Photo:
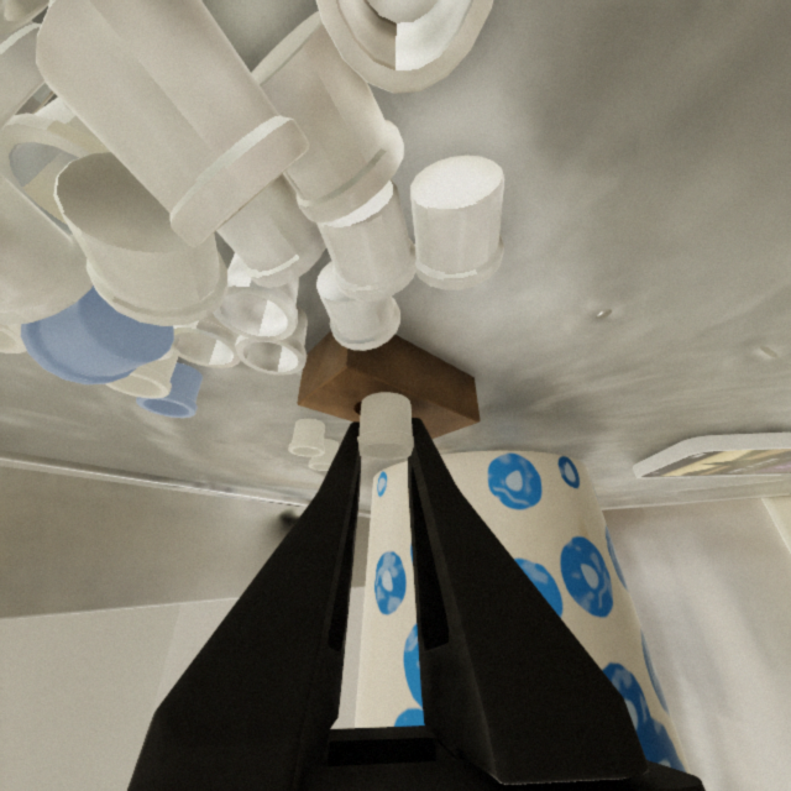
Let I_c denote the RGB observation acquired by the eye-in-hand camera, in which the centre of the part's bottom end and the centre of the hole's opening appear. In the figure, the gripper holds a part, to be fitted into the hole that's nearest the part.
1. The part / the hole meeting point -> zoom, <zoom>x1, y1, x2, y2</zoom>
<zoom>330, 320, 480, 470</zoom>
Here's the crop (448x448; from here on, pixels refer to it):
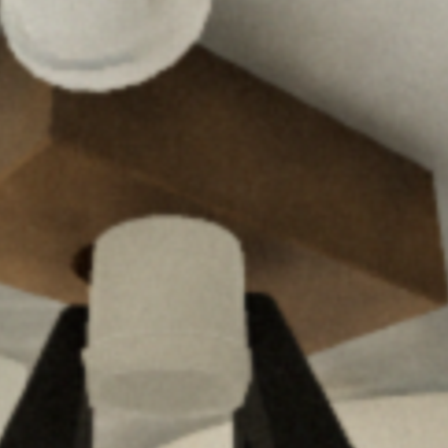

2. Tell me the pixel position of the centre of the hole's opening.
(145, 267)

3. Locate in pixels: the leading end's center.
(167, 249)

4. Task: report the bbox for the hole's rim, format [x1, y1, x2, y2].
[72, 234, 218, 297]

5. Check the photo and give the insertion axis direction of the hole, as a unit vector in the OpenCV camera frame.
[0.00, -0.88, 0.47]

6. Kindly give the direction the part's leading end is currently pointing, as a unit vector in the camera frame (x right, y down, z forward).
[-0.01, -0.88, 0.47]

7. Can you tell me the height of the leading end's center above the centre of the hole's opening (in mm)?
1.8 mm

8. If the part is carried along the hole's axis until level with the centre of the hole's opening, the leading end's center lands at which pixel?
(168, 234)

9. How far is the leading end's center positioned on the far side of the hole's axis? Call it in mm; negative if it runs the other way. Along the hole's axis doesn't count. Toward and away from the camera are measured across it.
-9.0

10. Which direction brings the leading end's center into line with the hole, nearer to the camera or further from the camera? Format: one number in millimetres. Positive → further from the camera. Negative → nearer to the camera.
9.0

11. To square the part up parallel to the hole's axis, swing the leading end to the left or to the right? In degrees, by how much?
Right, 1°

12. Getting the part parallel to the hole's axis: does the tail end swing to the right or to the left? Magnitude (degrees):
Left, 1°
